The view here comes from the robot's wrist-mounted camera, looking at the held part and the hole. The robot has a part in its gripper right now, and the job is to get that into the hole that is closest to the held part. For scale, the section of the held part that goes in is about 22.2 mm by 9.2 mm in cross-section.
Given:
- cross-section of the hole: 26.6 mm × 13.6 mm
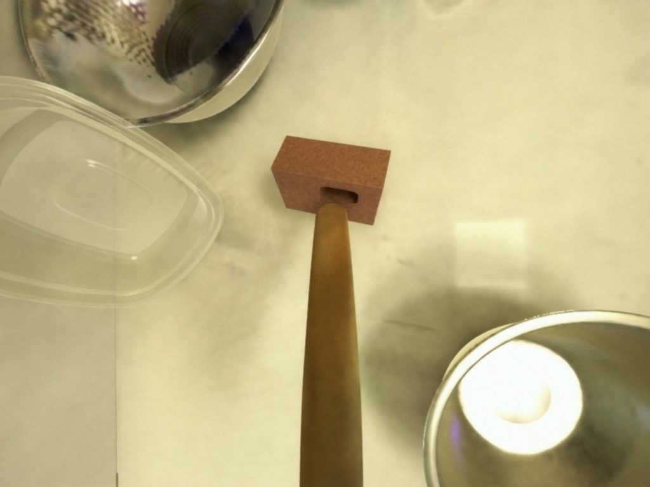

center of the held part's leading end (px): (331, 208)
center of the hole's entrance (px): (338, 195)
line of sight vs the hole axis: 54°
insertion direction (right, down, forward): [0.27, -0.88, 0.39]
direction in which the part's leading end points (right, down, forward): [0.02, -0.81, 0.59]
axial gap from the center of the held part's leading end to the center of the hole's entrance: 7.7 mm
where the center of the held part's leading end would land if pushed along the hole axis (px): (334, 199)

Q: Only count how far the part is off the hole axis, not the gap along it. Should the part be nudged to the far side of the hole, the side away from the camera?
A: No

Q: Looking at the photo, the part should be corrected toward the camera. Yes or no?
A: Yes

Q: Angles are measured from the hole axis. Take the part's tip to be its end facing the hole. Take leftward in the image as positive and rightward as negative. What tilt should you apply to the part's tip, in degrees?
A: -12°

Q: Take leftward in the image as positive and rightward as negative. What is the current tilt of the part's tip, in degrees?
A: 12°

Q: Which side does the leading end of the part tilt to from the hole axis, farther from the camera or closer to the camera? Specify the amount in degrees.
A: farther, 14°

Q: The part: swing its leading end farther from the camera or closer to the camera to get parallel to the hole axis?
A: closer

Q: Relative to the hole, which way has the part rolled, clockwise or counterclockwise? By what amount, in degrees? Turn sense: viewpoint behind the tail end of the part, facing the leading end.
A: counterclockwise, 2°
